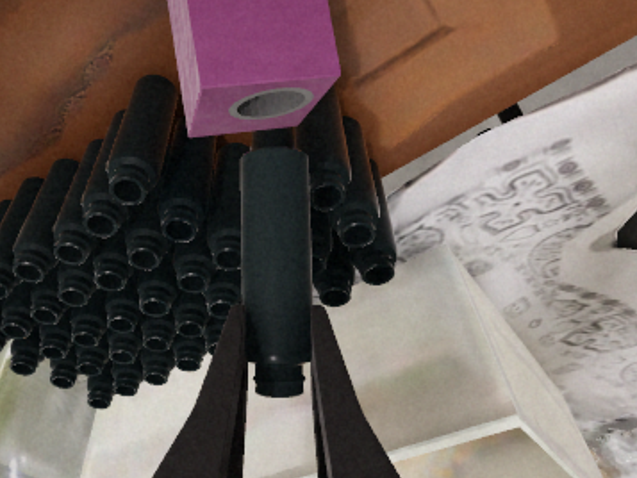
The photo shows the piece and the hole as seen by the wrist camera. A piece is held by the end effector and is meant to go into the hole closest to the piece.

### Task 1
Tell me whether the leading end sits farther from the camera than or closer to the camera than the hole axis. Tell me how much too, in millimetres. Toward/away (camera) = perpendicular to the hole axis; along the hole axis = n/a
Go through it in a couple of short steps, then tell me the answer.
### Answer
Leading end at (274, 156), hole at (270, 104)
Gap along the axis ≈ 15.2 mm
Pushed straight in, it lands at (265, 103)
Its miss has a component of 2.6 px closer to the camera
Scale that way ≈ 1.16 px/mm
Offset = 2.6 / 1.16 = 2.2 mm
Answer: Closer, 2.2 mm
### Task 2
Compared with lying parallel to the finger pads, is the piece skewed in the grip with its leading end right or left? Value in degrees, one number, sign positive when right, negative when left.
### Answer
-1
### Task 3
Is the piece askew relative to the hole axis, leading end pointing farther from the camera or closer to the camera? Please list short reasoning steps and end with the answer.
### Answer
If it were straight, the piece would be seen about 77° from end-on
It's seen about 73° from end-on
Its back end leans 77 - 73 = 4° closer to the camera, so its leading end points farther from the camera
Answer: Farther
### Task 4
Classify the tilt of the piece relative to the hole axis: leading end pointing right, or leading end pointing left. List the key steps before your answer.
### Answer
Leading end at (274, 156)
50 mm back along its center line: (278, 340)
If it were straight, that would be at (305, 336)
The difference has a component of 26.6 px left
At about 3.78 px/mm, that's 26.6 / 3.78 = 7.0 mm
Its back end leans asin(7.0 / 50) = 8° that way, so its leading end points right
Answer: Right
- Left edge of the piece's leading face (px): (240, 157)
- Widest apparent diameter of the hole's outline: 69 px
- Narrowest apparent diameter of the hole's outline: 22 px
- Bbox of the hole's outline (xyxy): [236, 91, 305, 116]
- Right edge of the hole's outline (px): (305, 98)
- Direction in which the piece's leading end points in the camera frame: [-0.01, -0.99, 0.15]
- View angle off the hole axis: 72 degrees
